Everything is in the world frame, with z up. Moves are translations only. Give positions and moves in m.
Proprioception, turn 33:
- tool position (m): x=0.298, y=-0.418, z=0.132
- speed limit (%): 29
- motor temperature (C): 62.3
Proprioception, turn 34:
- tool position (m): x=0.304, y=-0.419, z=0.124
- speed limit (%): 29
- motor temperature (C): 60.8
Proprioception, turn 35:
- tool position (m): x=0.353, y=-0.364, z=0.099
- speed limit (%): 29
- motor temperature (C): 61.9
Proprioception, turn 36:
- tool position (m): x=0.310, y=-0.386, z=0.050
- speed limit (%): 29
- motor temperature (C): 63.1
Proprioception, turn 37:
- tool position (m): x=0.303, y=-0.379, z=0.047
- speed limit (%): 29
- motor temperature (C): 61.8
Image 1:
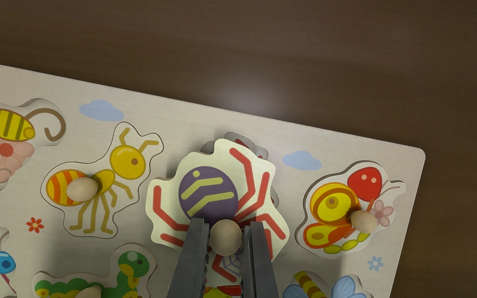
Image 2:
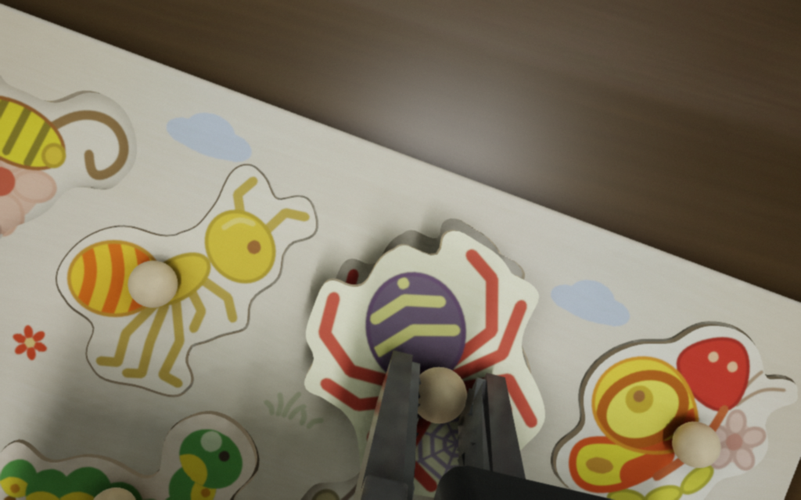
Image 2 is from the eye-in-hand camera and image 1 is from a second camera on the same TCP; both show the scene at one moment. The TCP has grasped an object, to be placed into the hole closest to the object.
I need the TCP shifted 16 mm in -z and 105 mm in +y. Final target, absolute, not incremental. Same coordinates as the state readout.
x=0.303, y=-0.274, z=0.031
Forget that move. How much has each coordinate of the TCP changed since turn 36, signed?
x=-0.007, y=0.007, z=-0.003
